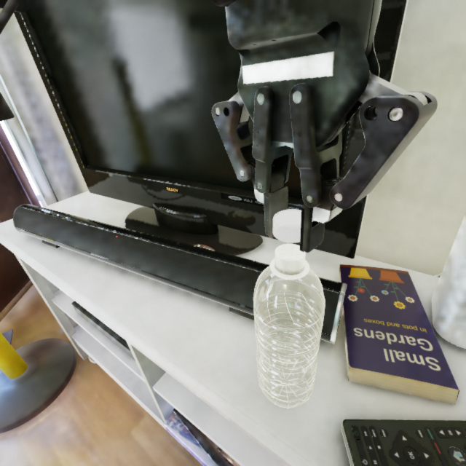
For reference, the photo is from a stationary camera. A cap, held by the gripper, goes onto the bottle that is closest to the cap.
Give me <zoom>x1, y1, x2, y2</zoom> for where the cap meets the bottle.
<zoom>260, 200, 360, 300</zoom>
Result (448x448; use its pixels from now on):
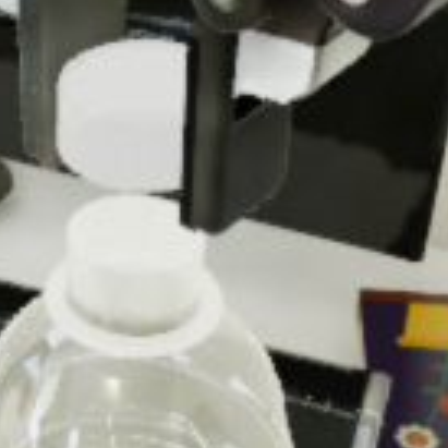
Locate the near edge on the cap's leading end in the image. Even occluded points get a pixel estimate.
(141, 192)
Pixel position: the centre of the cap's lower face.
(143, 145)
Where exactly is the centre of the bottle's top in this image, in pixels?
(134, 231)
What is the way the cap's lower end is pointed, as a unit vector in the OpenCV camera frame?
[0.09, 0.85, 0.52]
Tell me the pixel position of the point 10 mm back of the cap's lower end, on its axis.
(145, 94)
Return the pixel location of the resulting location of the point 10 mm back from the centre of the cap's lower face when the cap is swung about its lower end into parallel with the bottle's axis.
(145, 94)
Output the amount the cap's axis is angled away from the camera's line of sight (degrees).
58.5°
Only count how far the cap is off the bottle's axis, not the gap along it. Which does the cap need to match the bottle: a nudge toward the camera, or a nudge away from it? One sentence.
It needs a nudge toward the camera.
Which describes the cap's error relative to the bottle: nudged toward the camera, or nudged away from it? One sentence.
It's nudged away from the camera.
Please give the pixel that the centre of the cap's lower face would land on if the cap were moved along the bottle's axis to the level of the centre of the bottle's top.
(140, 225)
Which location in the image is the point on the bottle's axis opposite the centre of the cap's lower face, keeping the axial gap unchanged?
(137, 151)
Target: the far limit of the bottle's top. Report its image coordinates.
(136, 193)
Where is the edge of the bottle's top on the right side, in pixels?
(205, 235)
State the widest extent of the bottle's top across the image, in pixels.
138 px
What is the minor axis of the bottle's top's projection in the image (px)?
78 px
